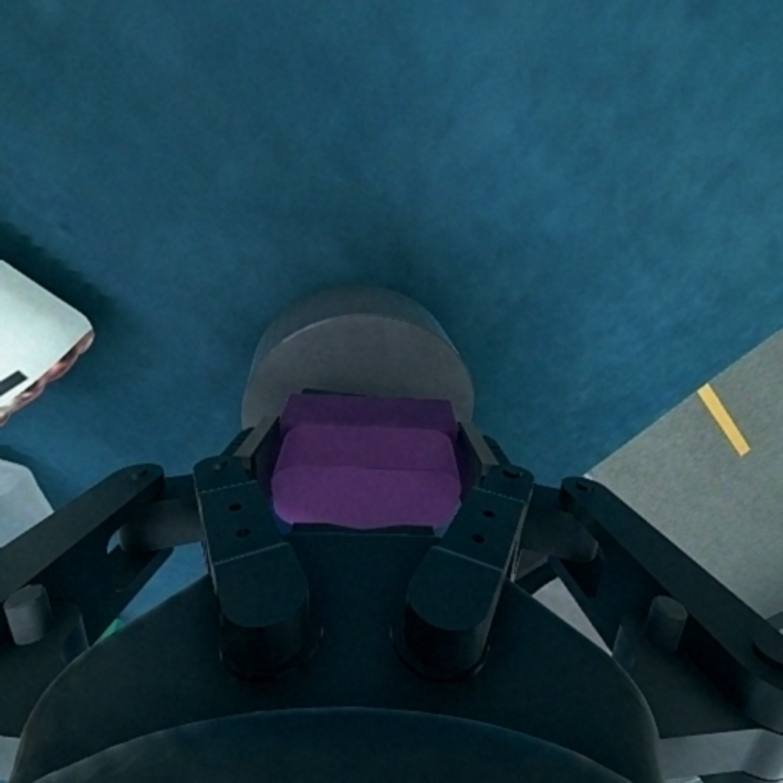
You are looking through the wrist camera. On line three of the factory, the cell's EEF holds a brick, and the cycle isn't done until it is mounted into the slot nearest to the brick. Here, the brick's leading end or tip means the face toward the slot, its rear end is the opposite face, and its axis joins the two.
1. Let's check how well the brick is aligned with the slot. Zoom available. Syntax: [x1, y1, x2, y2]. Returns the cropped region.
[170, 220, 510, 560]
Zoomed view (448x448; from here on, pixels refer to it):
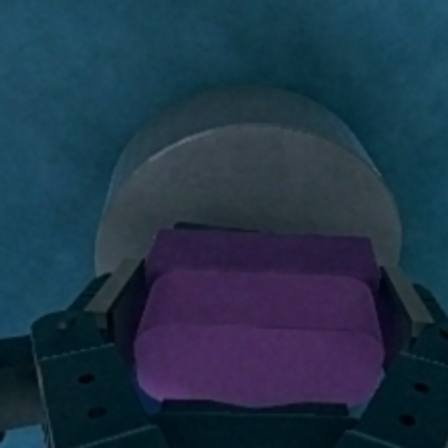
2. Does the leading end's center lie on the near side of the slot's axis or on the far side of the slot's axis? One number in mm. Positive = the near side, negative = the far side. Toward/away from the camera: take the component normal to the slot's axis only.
20.5
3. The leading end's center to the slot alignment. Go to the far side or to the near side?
far side
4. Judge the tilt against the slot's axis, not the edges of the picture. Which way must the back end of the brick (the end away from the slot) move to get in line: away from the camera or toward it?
Away from the camera
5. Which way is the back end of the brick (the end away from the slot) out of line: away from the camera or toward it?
Toward it
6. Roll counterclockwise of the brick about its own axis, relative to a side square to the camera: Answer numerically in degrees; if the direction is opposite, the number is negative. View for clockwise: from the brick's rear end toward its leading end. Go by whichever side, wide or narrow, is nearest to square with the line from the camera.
0
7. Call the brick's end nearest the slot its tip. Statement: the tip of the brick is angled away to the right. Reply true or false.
true
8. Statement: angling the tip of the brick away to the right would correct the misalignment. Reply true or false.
false
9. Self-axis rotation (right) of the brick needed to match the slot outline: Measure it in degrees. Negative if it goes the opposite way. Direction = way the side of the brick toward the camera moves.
11
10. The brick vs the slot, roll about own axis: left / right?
left
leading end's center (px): [263, 274]
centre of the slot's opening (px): [255, 266]
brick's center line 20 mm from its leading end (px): [261, 318]
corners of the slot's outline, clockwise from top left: [174, 220], [347, 242], [323, 305], [162, 291]
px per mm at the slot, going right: 2.6
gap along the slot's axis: 30.3 mm
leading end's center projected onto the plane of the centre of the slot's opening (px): [254, 222]
